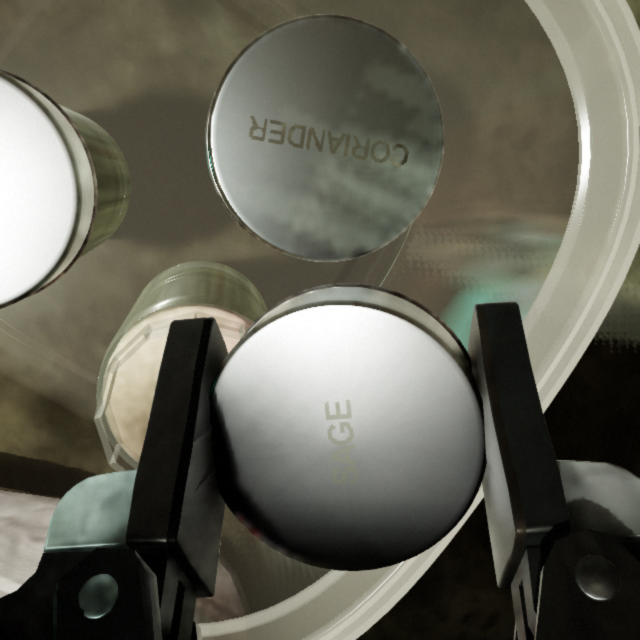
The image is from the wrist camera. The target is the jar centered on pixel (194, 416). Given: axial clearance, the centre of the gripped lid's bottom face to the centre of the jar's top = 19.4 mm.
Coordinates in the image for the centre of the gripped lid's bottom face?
(349, 411)
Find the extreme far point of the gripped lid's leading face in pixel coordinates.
(371, 531)
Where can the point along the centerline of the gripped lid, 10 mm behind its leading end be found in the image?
(344, 432)
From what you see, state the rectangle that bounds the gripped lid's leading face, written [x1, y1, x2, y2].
[222, 282, 482, 531]
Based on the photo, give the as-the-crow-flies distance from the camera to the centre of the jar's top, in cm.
13.6 cm
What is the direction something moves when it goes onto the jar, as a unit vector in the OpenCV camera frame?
[-0.15, -0.20, 0.97]
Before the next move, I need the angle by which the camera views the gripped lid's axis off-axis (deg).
19
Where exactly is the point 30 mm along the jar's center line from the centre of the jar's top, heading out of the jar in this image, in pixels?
(189, 483)
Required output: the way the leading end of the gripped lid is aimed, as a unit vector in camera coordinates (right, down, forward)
[0.12, -0.19, 0.97]
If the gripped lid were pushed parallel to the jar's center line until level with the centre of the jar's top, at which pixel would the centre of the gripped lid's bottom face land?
(330, 379)
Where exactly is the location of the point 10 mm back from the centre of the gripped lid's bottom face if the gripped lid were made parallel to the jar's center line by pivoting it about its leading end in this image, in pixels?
(361, 433)
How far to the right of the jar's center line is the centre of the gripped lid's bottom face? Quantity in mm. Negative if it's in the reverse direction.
28
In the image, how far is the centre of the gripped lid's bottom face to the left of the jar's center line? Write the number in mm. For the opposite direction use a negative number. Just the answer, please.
-28
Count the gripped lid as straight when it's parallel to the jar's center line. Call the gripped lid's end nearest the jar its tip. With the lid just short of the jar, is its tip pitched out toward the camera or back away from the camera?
Back away from the camera
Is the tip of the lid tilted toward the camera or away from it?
away
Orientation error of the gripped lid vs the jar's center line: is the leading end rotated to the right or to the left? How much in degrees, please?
15 deg right
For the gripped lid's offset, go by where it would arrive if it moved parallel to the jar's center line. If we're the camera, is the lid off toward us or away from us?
toward us
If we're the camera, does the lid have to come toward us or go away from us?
away from us
